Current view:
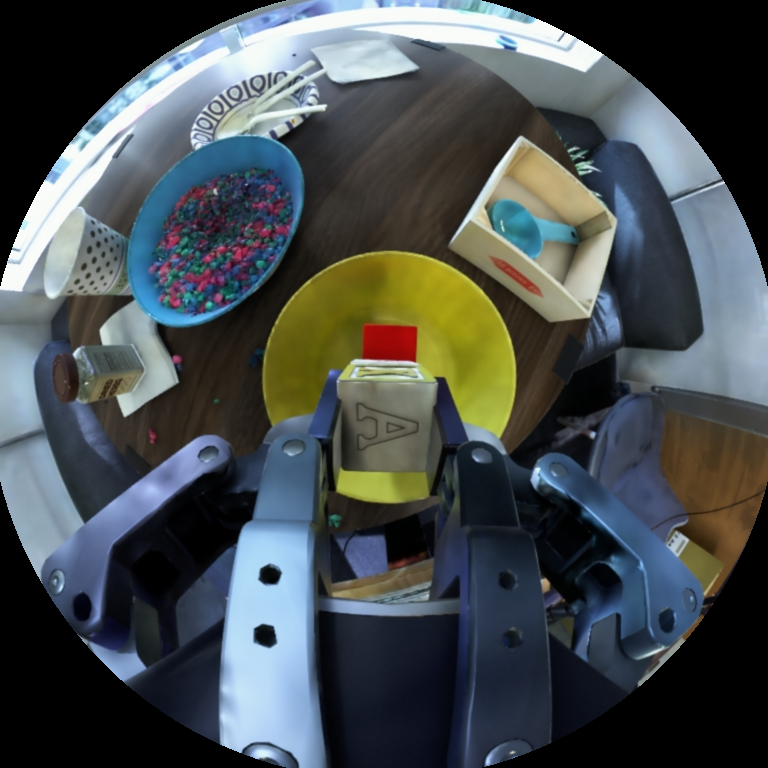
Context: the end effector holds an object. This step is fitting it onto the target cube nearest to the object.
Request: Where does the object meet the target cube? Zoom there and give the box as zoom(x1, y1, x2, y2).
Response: zoom(320, 340, 450, 470)
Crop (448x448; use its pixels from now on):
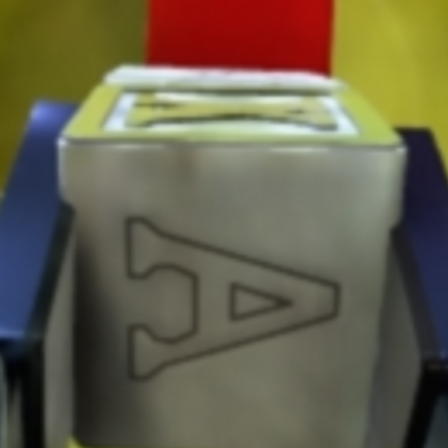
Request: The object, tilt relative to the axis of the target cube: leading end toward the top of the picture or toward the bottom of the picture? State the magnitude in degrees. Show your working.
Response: Leading end at (225, 211)
30 mm back along its center line: (229, 315)
If it were straight, that would be at (245, 278)
The difference has a component of 37.9 px toward the bottom of the picture
At about 11.11 px/mm, that's 37.9 / 11.11 = 3.4 mm
Its tail end leans asin(3.4 / 30) = 7° that way, so its leading end points toward the top of the picture
Final answer: 7° up
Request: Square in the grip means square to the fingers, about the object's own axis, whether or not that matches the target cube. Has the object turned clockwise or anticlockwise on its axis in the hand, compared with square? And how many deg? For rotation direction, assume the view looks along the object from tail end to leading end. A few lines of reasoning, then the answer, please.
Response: Across its leading end, its midline runs from (100, 210) to (349, 212)
Square in the fingers, that would run from (100, 203) to (349, 219)
So it's rolled about 3° anticlockwise
Final answer: 3° anticlockwise
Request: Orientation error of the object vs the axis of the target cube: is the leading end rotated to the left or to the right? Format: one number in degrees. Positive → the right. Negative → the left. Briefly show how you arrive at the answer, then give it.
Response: Leading end at (225, 211)
30 mm back along its center line: (229, 315)
If it were straight, that would be at (245, 278)
The difference has a component of 16.0 px to the left
At about 11.59 px/mm, that's 16.0 / 11.59 = 1.4 mm
Its tail end leans asin(1.4 / 30) = 3° that way, so its leading end points to the right
Final answer: 3
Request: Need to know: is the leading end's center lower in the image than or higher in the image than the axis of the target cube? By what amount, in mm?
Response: 0.4 mm lower
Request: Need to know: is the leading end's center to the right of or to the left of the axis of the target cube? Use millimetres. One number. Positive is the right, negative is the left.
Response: -0.1
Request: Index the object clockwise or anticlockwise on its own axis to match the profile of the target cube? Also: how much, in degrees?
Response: 2° clockwise
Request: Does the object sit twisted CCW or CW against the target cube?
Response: It sits twisted 2° CCW.
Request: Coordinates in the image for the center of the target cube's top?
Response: (223, 199)
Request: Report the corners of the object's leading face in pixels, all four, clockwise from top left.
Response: (98, 82), (356, 85), (342, 330), (104, 328)
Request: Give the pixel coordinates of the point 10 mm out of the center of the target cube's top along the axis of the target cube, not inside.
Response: (228, 214)
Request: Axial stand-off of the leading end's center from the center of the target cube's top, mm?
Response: Unclear when looking along the axis: probably 0 to 9 mm. A look from the side would settle it.
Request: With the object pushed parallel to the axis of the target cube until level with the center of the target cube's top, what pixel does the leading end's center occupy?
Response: (222, 202)
